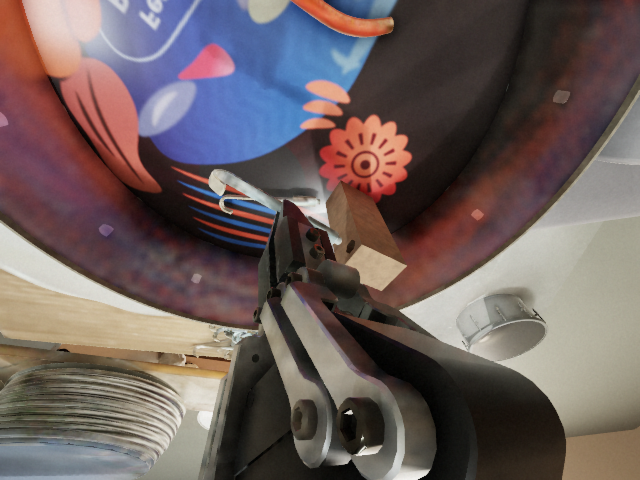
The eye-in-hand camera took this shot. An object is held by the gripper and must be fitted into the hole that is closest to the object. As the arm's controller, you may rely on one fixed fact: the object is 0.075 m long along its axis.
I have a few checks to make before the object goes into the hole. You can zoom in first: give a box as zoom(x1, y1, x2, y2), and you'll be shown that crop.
zoom(320, 200, 420, 300)
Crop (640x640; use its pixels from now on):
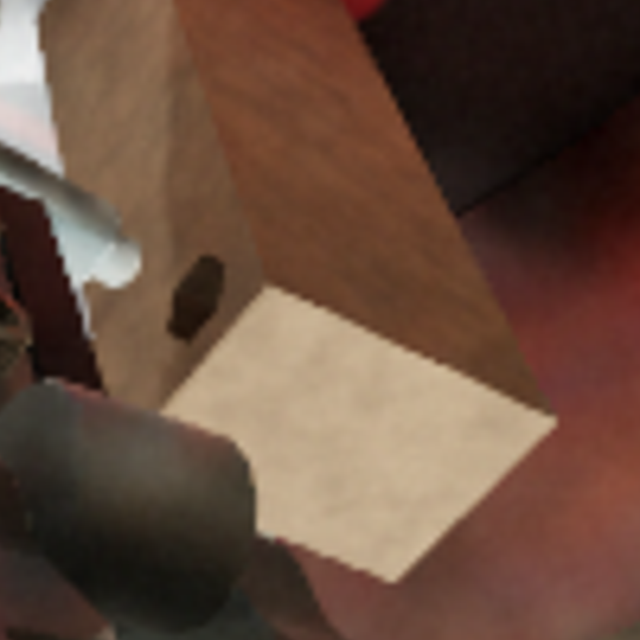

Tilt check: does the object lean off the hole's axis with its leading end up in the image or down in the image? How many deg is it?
4 degrees down

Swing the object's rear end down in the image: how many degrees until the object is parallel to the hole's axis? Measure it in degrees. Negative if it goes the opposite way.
4

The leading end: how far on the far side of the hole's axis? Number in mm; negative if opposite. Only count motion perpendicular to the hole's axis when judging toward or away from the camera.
-6.2

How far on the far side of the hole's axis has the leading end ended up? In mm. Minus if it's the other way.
-6.2
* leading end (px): (132, 268)
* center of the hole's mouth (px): (195, 298)
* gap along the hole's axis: 10.2 mm
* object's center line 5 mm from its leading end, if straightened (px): (85, 246)
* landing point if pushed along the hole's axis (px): (224, 310)
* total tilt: 9 degrees
